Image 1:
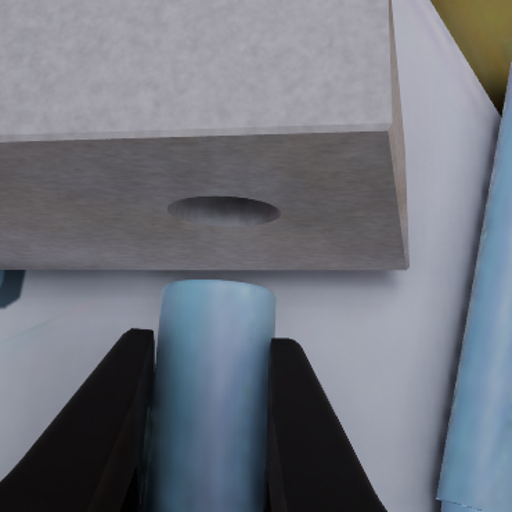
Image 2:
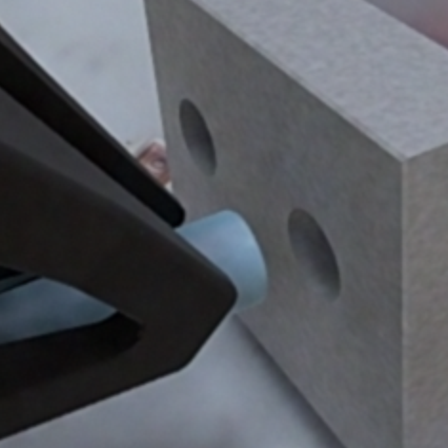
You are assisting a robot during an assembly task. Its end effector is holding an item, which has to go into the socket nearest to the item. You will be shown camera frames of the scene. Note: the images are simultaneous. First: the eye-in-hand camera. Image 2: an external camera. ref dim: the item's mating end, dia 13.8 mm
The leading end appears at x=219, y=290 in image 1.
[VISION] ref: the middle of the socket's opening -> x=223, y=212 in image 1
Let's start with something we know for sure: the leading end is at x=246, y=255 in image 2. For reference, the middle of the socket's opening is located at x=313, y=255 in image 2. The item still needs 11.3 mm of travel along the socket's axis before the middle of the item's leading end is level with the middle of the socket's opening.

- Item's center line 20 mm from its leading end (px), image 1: x=208, y=470
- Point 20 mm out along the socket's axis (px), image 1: x=217, y=371
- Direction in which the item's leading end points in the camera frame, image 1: [0.06, -0.92, 0.39]
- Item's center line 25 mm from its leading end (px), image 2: x=77, y=320
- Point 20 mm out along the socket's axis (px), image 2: x=192, y=305
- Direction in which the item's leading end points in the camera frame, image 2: [0.89, -0.31, 0.34]
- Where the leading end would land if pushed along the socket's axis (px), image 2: x=315, y=227
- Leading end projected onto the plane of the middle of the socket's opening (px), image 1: x=223, y=199
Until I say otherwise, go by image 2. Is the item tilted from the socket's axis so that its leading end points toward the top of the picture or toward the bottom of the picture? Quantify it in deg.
Down, 0.6°
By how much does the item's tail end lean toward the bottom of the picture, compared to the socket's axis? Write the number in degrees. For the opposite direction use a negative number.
-0.6
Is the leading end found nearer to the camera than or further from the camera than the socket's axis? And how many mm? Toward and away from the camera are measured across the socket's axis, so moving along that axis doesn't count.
Nearer, 5 mm
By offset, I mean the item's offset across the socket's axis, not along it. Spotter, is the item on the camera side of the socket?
Yes
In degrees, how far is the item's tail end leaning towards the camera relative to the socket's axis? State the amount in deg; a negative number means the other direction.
-0.9
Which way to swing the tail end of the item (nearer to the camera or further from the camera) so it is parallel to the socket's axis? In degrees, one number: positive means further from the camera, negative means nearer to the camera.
-0.9
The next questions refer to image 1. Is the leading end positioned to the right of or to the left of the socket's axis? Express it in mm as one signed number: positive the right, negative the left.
0
